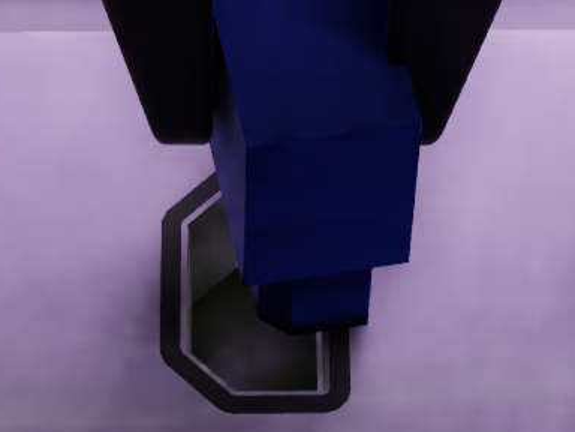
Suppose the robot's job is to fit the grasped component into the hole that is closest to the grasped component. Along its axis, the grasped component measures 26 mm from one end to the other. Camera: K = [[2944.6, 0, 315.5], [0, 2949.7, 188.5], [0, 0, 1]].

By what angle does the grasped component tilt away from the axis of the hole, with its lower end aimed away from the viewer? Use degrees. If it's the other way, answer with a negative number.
-3
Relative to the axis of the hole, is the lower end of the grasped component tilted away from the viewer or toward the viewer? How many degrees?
toward, 3°
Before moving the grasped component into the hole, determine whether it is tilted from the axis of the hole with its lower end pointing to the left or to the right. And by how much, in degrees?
left, 1°
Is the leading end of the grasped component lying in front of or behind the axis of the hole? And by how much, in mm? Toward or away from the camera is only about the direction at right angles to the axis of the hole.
behind, 3.0 mm
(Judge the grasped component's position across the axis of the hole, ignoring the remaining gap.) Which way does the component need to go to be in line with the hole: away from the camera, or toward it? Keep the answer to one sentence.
It needs to go toward the camera.
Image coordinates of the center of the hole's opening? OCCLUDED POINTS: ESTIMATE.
(253, 283)
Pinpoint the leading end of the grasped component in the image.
(293, 245)
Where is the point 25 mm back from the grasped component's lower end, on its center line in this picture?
(303, 28)
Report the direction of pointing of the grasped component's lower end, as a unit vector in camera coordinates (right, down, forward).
[-0.03, 0.62, 0.78]
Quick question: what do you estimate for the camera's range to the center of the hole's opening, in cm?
22.4 cm
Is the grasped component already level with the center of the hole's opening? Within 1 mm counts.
yes
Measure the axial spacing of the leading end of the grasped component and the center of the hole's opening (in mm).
0.7 mm
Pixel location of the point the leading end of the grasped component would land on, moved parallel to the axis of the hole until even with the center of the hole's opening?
(293, 250)
